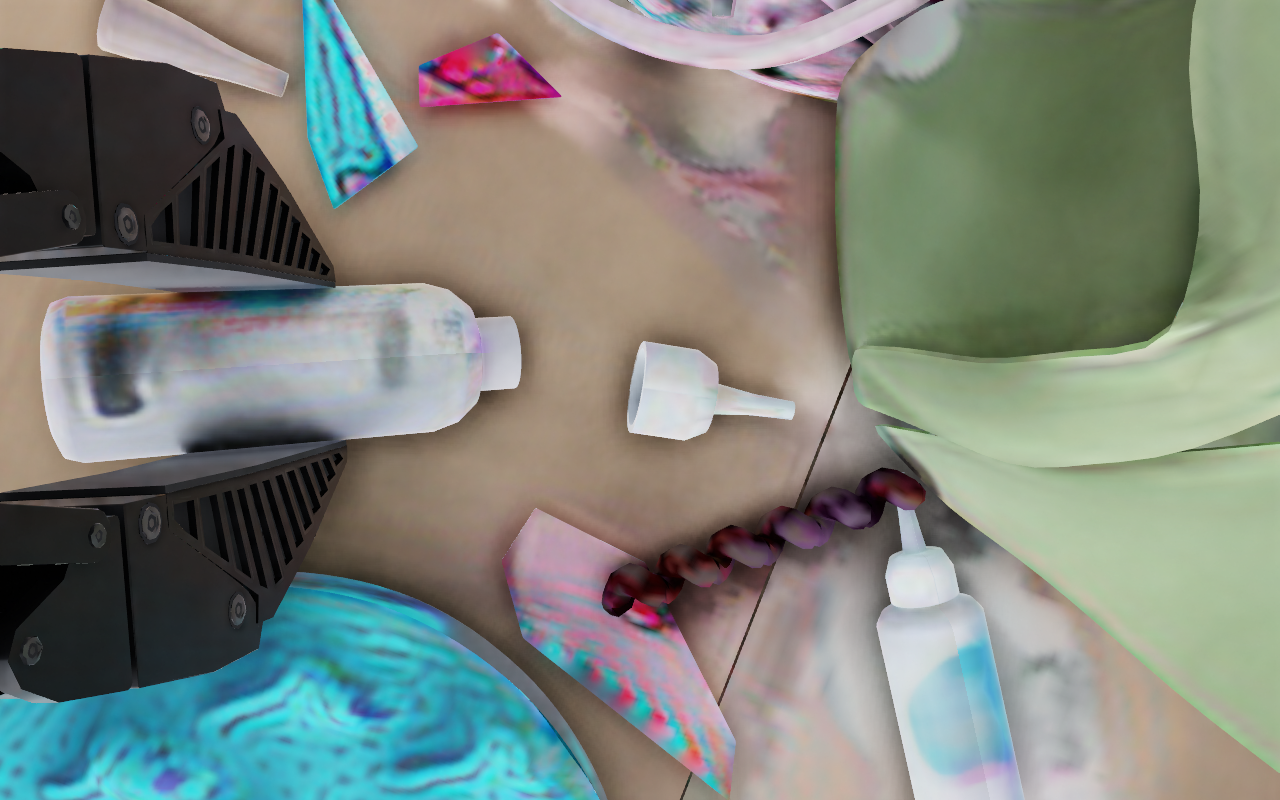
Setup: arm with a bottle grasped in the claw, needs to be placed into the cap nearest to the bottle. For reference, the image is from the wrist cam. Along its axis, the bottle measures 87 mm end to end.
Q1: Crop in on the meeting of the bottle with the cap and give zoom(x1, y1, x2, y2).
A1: zoom(210, 40, 780, 610)
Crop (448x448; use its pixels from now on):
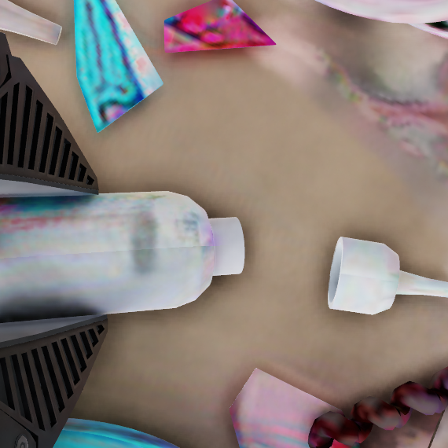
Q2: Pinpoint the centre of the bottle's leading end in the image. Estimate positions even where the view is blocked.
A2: (237, 245)
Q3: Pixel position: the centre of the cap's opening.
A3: (335, 272)
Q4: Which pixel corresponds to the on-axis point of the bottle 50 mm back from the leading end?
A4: (42, 257)
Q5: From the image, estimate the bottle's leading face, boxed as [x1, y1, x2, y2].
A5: [230, 217, 244, 273]
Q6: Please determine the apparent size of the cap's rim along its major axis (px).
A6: 61 px
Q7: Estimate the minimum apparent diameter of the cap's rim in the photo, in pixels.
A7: 9 px
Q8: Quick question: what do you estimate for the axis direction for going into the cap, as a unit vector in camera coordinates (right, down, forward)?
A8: [0.98, 0.15, 0.15]
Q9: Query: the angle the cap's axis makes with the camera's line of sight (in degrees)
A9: 82°
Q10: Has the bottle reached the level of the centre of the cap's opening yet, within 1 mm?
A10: No
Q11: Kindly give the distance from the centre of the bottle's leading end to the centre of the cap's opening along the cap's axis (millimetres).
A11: 27.3 mm
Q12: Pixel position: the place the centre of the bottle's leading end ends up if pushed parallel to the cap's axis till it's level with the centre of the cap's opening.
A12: (334, 260)
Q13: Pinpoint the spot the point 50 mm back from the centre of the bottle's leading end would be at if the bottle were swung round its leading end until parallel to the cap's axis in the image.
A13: (48, 216)
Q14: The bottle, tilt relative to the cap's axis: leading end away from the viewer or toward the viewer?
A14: Away
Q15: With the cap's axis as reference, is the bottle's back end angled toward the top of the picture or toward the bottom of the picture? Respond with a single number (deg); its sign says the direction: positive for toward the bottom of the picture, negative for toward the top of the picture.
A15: 12
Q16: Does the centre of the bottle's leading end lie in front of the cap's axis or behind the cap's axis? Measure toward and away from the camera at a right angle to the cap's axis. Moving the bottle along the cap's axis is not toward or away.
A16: Behind
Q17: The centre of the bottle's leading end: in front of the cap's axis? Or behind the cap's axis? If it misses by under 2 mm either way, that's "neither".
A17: Behind
